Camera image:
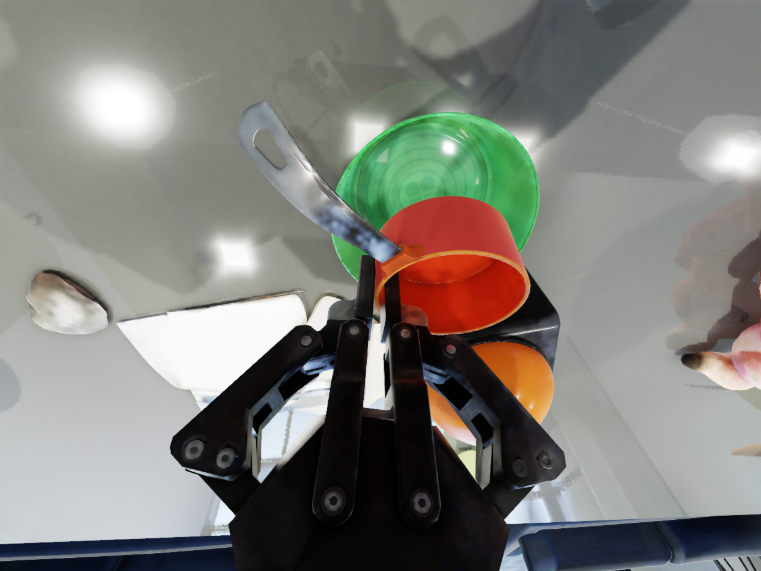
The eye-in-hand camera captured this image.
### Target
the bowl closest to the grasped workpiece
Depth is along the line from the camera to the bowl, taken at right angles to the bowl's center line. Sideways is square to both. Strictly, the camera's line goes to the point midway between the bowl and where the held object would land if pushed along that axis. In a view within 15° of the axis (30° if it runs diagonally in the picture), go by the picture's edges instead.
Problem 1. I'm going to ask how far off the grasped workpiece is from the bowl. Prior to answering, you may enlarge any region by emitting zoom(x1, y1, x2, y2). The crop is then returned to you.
zoom(210, 10, 600, 400)
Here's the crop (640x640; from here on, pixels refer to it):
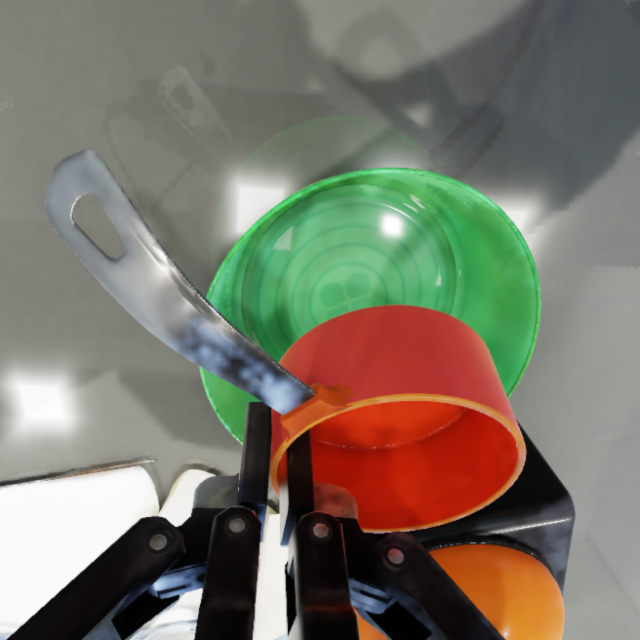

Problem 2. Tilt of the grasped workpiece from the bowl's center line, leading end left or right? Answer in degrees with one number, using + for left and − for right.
-8

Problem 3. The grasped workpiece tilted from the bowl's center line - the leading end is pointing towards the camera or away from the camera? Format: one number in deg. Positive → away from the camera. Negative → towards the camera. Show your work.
Leading end at (373, 381)
30 mm back along its center line: (385, 458)
If it were straight, that would be at (393, 437)
The difference has a component of 20.2 px away from the camera
At about 2.58 px/mm, that's 20.2 / 2.58 = 7.8 mm
Its tail end leans asin(7.8 / 30) = 15° that way, so its leading end points towards the camera
Answer: -15

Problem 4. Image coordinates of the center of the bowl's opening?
(367, 355)

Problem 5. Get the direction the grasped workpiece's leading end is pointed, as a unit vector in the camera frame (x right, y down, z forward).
[-0.02, -0.83, 0.55]

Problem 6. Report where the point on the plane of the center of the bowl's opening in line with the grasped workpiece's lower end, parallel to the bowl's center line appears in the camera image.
(365, 358)
